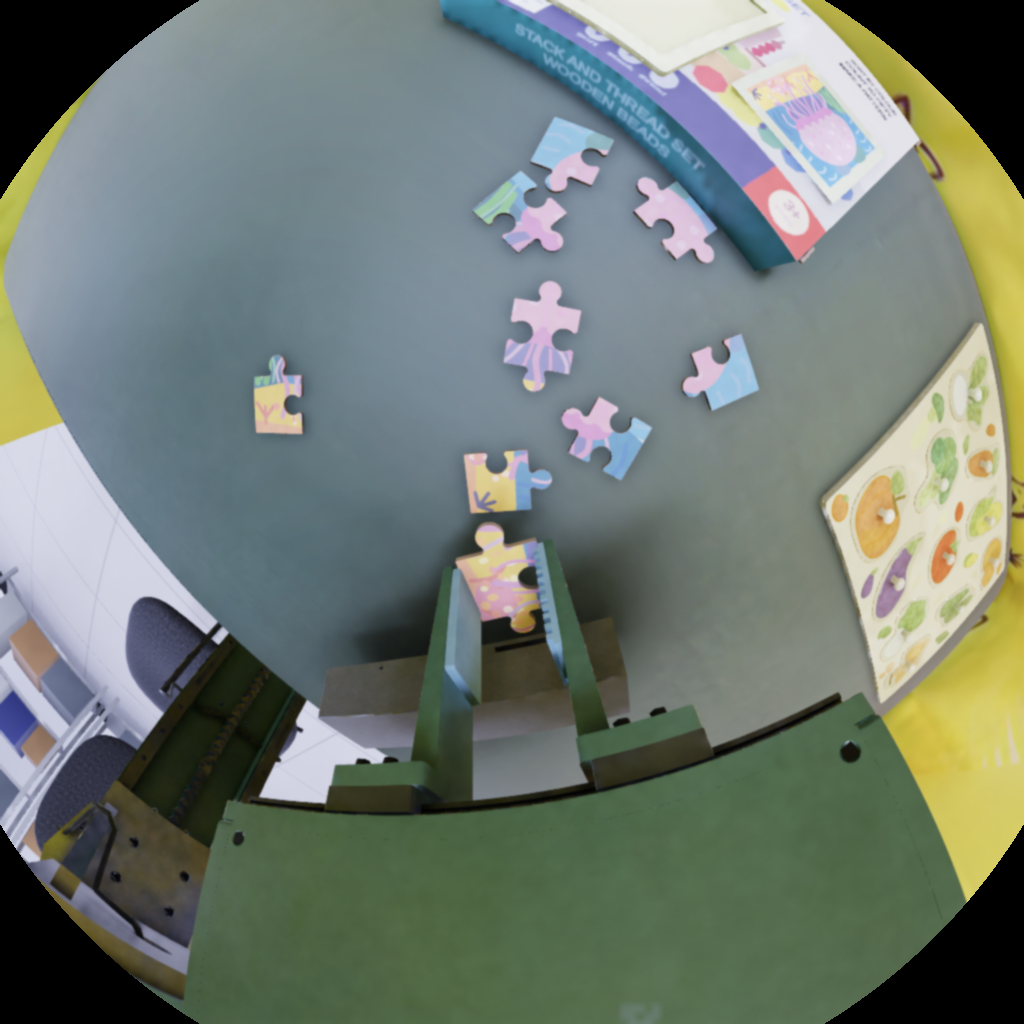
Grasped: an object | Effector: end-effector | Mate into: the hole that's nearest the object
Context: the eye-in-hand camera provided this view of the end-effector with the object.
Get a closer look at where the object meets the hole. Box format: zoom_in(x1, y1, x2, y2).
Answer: zoom_in(420, 500, 640, 720)
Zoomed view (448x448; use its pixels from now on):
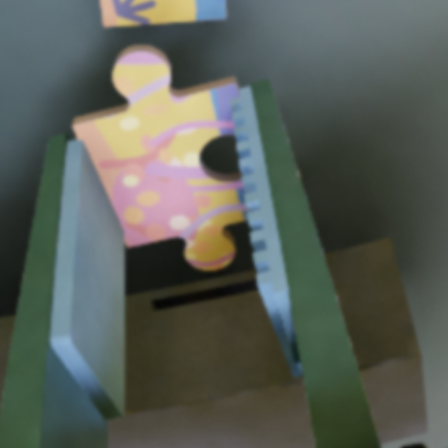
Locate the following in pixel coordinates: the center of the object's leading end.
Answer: [216, 265]
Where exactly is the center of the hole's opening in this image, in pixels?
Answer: [215, 293]
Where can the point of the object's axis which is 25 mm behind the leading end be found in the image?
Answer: [179, 170]
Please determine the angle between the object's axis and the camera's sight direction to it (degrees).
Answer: 49
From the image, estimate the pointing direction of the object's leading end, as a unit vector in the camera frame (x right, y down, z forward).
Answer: [0.29, 0.86, 0.43]
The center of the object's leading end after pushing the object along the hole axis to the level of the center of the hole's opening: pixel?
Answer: [241, 321]
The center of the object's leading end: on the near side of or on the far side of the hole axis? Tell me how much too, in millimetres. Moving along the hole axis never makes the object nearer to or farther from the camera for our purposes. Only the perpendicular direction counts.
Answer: 10 mm to the near side
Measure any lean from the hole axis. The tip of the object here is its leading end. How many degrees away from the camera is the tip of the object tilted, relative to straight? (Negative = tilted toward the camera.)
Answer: -13°
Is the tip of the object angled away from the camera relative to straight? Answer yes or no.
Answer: no
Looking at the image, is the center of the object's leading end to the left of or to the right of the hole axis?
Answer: Right
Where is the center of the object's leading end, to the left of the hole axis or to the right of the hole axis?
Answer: Right
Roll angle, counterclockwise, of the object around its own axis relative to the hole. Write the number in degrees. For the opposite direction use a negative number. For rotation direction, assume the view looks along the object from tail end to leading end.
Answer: 0
